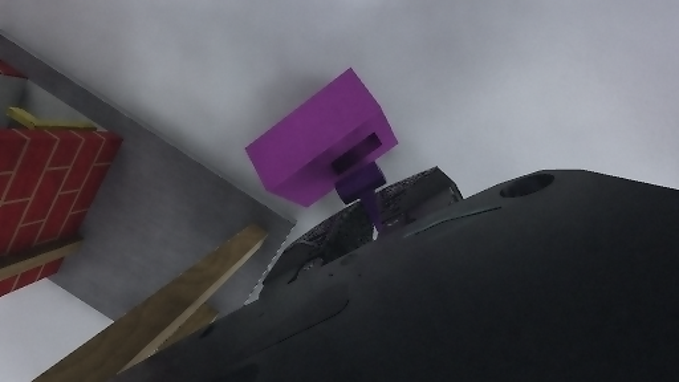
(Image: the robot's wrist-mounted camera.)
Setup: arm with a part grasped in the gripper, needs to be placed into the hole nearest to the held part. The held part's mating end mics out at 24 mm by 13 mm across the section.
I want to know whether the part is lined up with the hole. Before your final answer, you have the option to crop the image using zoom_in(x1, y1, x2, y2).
zoom_in(290, 100, 430, 240)
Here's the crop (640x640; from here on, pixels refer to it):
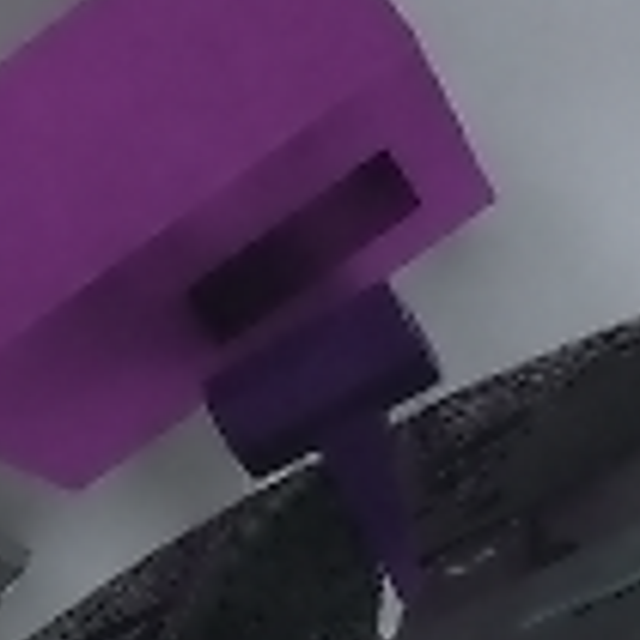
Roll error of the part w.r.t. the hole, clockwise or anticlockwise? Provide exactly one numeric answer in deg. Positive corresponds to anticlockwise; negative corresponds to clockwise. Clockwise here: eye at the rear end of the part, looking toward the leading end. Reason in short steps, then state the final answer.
Across its leading end, its midline runs from (205, 382) to (388, 277)
Matched to the hole, that would run from (204, 382) to (389, 278)
So it's rolled about 2° anticlockwise
So: 2
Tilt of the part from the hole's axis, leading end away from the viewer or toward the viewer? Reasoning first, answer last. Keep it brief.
If it were straight, the part would be seen about 67° from end-on
It's seen about 85° from end-on
Its rear end leans 85 - 67 = 18° away from the viewer, so its leading end points toward the viewer
So: Toward
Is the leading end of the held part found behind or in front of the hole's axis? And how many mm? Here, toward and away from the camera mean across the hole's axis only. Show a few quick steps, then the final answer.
Leading end at (295, 330), hole at (297, 254)
Gap along the axis ≈ 4.9 mm
Pushed straight in, it lands at (274, 297)
Its miss has a component of 23.4 px away from the viewer
Scale that way ≈ 3.73 px/mm
Offset = 23.4 / 3.73 = 6.3 mm
So: Behind, 6.3 mm
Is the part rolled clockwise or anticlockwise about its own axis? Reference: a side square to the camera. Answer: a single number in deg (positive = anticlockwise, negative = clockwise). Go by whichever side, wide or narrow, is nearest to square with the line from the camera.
8
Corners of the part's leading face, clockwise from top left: (197, 383), (384, 276), (392, 279), (213, 381)
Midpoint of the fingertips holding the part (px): (392, 493)
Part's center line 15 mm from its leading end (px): (360, 446)
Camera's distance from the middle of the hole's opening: 17.1 cm
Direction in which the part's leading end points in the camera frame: [-0.48, -0.87, 0.06]
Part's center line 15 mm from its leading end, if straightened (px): (364, 436)
